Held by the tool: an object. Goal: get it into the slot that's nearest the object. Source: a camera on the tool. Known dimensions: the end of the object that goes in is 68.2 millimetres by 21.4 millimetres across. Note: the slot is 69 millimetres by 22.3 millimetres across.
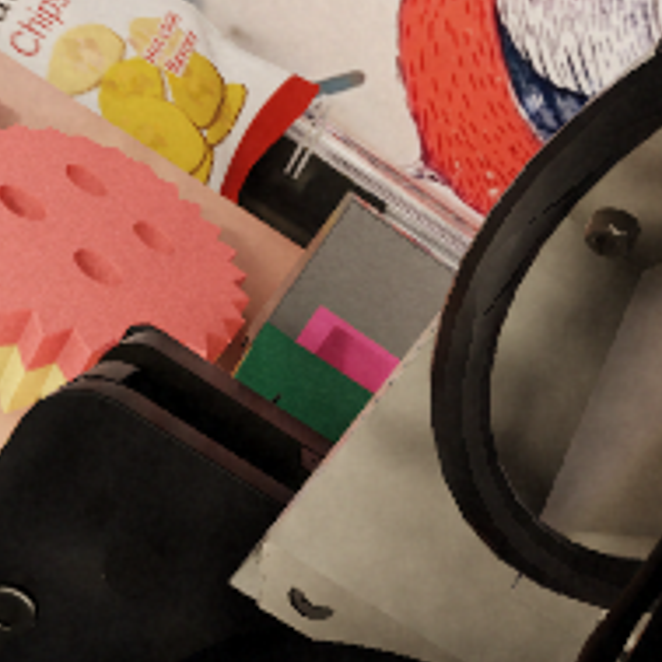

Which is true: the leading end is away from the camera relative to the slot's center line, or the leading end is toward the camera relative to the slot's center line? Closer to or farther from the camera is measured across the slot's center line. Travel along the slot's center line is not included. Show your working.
Leading end at (331, 397), slot at (396, 403)
Gap along the axis ≈ 1.6 mm
Pushed straight in, it lands at (331, 396)
Its miss has a component of 15.6 px toward the camera
Scale that way ≈ 2.62 px/mm
Offset = 15.6 / 2.62 = 6.0 mm
Final answer: toward

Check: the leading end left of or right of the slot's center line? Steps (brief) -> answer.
Leading end at (331, 397), slot at (396, 403)
Gap along the axis ≈ 1.6 mm
Pushed straight in, it lands at (331, 396)
Its miss has a component of 63.0 px left
Scale that way ≈ 2.82 px/mm
Offset = 63.0 / 2.82 = 22.3 mm
Final answer: left

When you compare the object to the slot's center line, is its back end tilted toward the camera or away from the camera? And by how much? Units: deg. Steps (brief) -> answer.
If it were straight, the object would be seen about 21° from end-on
It's seen about 21° from end-on
Its back end leans 21 - 21 = 0°
Final answer: 0 degrees

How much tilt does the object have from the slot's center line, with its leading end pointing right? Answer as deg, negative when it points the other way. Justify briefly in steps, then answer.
Leading end at (331, 397)
30 mm back along its center line: (326, 432)
If it were straight, that would be at (332, 433)
The difference has a component of 5.9 px left
At about 3.22 px/mm, that's 5.9 / 3.22 = 1.8 mm
Its back end leans asin(1.8 / 30) = 3° that way, so its leading end points right
Final answer: 3
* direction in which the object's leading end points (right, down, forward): [0.05, -0.31, 0.95]
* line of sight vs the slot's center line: 23 degrees
